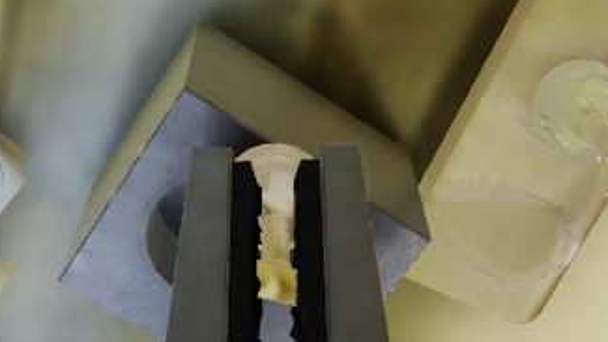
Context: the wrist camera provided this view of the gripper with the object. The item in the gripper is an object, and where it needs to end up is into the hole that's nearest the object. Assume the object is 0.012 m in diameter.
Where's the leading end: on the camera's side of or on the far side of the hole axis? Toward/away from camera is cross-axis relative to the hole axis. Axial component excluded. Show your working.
Leading end at (275, 191), hole at (212, 239)
Gap along the axis ≈ 0.9 mm
Pushed straight in, it lands at (275, 188)
Its miss has a component of 55.4 px towards the camera
Scale that way ≈ 8.04 px/mm
Offset = 55.4 / 8.04 = 6.9 mm
Answer: Camera's side
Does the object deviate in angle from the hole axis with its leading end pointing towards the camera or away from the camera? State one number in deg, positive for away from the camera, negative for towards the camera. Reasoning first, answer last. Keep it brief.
If it were straight, the object would be seen about 21° from end-on
It's seen about 26° from end-on
Its rear end leans 26 - 21 = 5° away from the camera, so its leading end points towards the camera
Answer: -5
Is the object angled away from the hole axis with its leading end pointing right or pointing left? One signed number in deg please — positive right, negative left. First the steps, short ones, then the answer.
Leading end at (275, 191)
20 mm back along its center line: (275, 279)
If it were straight, that would be at (274, 264)
The difference has a component of 3.0 px right
At about 10.03 px/mm, that's 3.0 / 10.03 = 0.3 mm
Its rear end leans asin(0.3 / 20) = 1° that way, so its leading end points left
Answer: -1
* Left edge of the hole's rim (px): (145, 234)
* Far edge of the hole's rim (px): (209, 300)
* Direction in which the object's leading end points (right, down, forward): [-0.01, -0.48, 0.88]
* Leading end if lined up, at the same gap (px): (212, 242)
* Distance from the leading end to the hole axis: 9.6 mm
